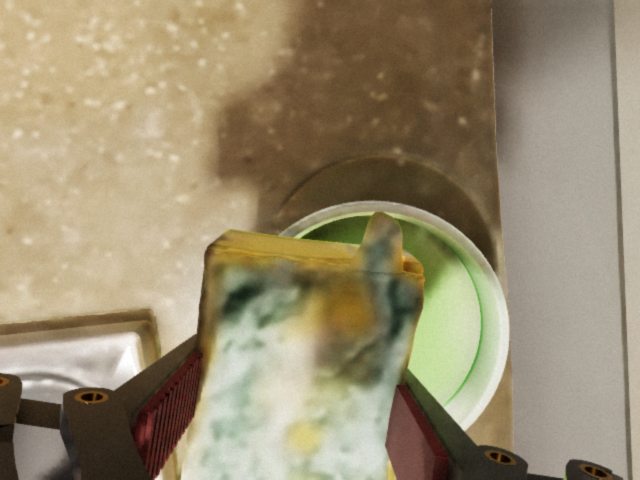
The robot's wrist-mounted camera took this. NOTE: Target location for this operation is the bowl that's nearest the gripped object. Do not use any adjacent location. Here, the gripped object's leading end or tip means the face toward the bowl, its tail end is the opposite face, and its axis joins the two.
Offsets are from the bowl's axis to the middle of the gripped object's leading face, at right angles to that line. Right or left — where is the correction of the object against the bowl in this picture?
Right
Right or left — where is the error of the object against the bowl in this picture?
Left
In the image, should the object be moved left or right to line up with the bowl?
Right
